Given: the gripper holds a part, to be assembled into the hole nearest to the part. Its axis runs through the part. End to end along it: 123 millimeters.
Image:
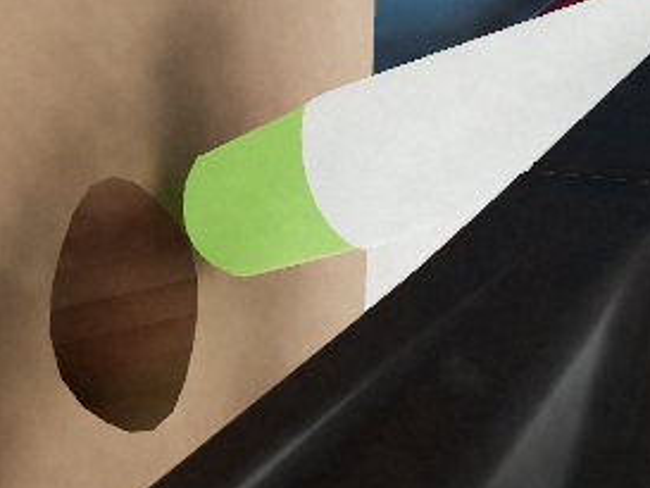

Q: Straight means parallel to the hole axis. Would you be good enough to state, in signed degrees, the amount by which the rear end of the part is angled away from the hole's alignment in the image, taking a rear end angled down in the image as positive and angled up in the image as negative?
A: -8°
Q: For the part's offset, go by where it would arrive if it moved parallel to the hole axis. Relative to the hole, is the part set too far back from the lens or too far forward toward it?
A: Too far back from the lens, 7.8 mm.
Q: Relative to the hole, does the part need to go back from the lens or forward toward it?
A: Forward toward the lens, 7.8 mm.
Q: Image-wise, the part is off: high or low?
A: High
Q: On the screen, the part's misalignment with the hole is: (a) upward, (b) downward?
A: (a) upward
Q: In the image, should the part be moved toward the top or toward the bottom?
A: Bottom
